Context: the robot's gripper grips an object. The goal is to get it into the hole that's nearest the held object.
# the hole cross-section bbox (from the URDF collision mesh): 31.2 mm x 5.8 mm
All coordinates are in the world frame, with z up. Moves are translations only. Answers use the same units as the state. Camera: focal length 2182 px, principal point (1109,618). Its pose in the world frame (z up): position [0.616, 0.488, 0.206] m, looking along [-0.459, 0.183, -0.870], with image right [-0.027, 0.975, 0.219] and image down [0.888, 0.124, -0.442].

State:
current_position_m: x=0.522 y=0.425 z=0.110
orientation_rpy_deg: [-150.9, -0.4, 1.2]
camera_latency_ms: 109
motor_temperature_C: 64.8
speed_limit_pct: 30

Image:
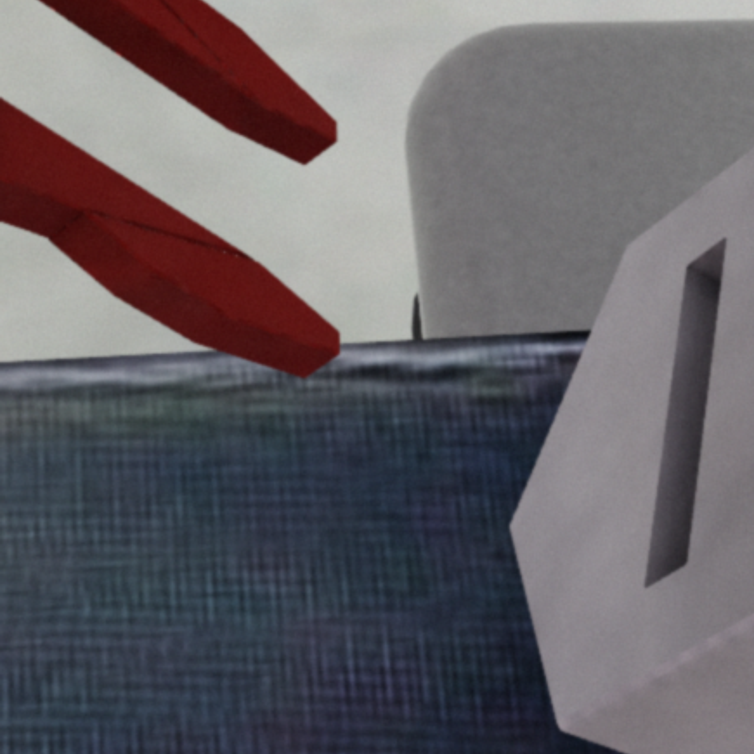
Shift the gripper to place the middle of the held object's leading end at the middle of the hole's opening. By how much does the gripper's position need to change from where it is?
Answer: x=-0.001 y=0.026 z=-0.016
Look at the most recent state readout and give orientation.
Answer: [-150.9, -0.4, 1.2]
